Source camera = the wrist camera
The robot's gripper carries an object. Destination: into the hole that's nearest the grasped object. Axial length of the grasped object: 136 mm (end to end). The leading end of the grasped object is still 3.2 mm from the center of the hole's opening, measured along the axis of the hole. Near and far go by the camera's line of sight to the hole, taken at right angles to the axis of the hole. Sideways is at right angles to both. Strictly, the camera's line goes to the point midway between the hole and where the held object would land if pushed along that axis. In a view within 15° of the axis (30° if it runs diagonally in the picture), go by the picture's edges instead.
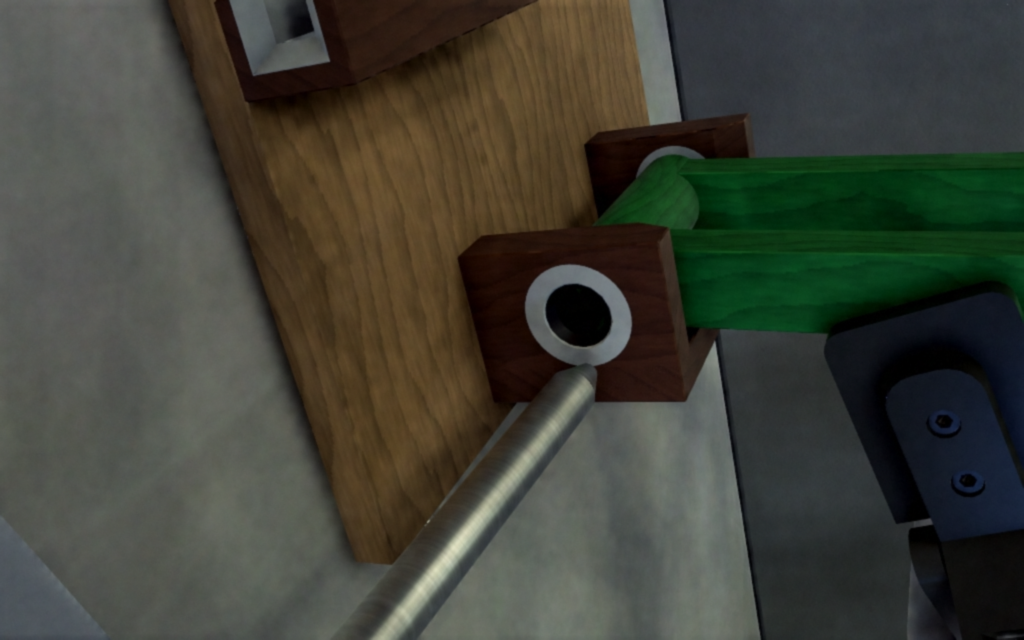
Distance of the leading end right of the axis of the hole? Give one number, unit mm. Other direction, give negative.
8
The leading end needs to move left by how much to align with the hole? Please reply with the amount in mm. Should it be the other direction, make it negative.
8
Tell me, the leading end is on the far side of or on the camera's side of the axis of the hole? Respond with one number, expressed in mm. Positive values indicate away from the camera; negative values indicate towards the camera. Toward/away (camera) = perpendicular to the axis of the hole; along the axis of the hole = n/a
7
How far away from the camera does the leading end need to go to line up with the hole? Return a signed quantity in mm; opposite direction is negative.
-7
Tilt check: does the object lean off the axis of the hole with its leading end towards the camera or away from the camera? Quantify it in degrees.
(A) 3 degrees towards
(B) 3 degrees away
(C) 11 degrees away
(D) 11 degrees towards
A
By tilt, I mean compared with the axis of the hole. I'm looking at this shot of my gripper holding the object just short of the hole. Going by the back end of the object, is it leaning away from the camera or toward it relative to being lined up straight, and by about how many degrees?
Away from the camera, 3°
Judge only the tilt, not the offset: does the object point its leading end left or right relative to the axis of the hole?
Right
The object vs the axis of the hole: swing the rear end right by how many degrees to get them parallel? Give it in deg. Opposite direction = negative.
3
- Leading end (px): (588, 371)
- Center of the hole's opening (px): (577, 315)
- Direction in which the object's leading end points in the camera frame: [0.45, -0.44, 0.78]
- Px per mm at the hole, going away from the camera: 4.5
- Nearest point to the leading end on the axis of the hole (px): (572, 323)
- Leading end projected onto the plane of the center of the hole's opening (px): (594, 363)
